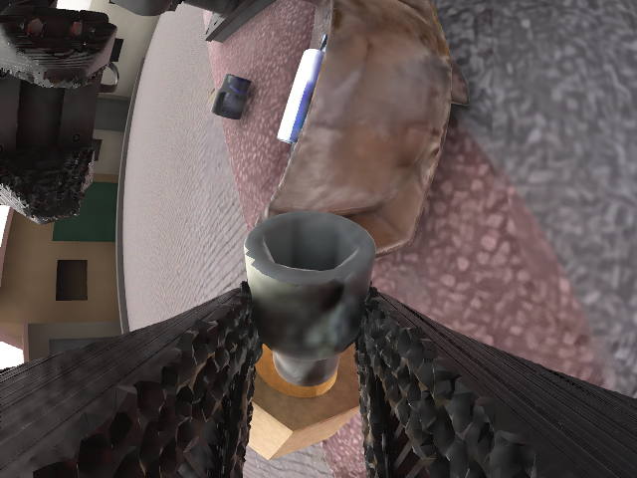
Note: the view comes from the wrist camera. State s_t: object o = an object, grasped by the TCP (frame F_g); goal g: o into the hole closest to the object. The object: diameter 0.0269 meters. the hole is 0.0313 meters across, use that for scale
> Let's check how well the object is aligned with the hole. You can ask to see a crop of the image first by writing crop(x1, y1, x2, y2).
crop(160, 168, 470, 478)
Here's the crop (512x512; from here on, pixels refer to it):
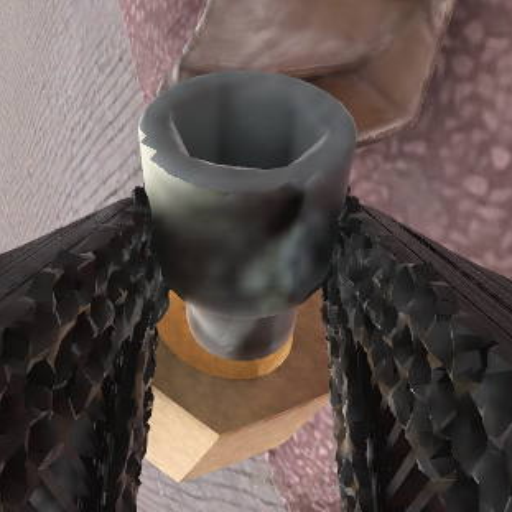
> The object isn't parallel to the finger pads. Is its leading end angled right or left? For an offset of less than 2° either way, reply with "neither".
neither
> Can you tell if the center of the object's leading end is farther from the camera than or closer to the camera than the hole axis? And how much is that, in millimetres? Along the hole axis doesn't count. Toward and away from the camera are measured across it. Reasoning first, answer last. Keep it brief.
Leading end at [241, 317], hole at [223, 315]
Gap along the axis ≈ 11.0 mm
Pushed straight in, it lands at [222, 349]
Its miss has a component of 30.6 px closer to the camera
Scale that way ≈ 3.64 px/mm
Offset = 30.6 / 3.64 = 8.4 mm
So: closer, 8.4 mm
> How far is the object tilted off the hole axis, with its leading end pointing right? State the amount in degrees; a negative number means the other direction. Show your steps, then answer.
Leading end at [241, 317]
30 mm back along its center line: [245, 195]
If it were straight, that would be at [313, 193]
The difference has a component of 57.6 px left
At about 7.04 px/mm, that's 57.6 / 7.04 = 8.2 mm
Its rear end leans asin(8.2 / 30) = 16° that way, so its leading end points right
So: +16
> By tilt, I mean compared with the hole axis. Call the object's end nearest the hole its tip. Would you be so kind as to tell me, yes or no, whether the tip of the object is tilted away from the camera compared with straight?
Yes
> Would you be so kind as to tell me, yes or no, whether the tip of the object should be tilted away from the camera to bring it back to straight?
No
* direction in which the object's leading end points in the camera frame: [-0.05, 0.85, 0.53]
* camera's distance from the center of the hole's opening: 10.3 cm
